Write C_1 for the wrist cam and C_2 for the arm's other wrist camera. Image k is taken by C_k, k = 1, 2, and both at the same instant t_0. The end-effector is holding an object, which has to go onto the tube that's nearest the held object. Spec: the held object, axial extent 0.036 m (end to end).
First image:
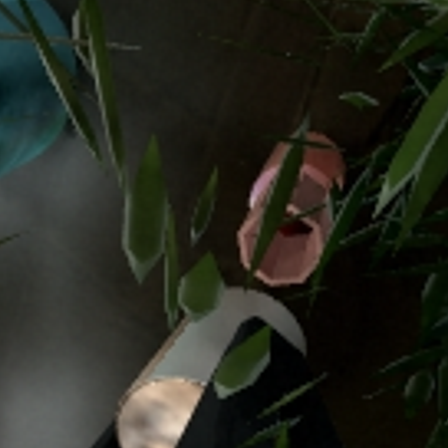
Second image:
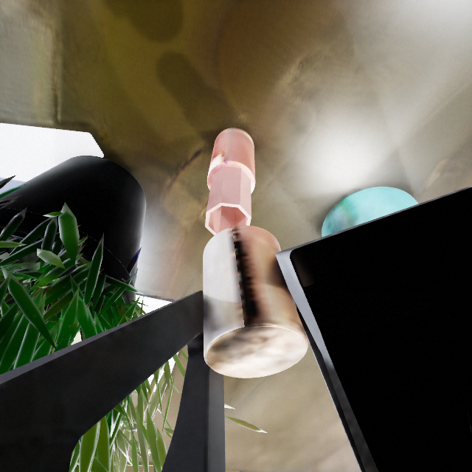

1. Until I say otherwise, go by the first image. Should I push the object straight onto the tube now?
Not yet. Tilt the object's rear end 6° right and 4° to the near side, pivoting on its leading end. Move the object 11.6 mm to the near side. Then push it straight on.
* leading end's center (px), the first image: (244, 344)
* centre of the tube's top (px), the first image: (280, 245)
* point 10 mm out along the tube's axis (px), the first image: (275, 260)
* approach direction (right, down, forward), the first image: [0.21, -0.29, 0.93]
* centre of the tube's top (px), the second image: (227, 222)
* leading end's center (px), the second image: (241, 254)
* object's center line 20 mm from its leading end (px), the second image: (248, 302)
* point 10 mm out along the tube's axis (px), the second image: (226, 237)
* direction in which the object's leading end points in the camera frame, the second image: [-0.09, -0.65, 0.76]
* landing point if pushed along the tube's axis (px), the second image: (242, 204)
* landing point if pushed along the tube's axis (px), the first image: (264, 287)
